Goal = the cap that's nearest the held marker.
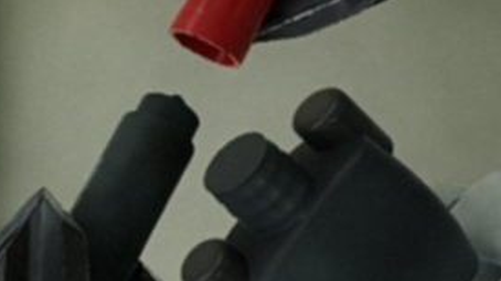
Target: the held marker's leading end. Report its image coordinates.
(179, 96)
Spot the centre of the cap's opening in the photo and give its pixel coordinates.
(203, 49)
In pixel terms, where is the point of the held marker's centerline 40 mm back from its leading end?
(104, 233)
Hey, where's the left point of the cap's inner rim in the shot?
(173, 33)
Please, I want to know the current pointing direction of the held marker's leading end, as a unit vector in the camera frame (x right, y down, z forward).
[0.47, -0.79, 0.39]
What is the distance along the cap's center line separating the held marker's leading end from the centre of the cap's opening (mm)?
12.8 mm
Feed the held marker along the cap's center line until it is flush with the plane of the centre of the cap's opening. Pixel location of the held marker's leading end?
(203, 49)
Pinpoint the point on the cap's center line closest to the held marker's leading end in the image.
(179, 95)
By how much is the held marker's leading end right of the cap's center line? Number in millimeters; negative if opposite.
+0.1
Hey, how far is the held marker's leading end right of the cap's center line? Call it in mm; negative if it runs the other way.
+0.1
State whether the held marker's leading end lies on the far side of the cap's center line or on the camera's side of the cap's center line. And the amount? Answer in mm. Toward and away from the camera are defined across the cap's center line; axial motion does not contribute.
far side, 0.7 mm
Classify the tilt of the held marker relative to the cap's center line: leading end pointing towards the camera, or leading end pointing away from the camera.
away
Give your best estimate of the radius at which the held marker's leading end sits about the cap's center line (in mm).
0.7 mm
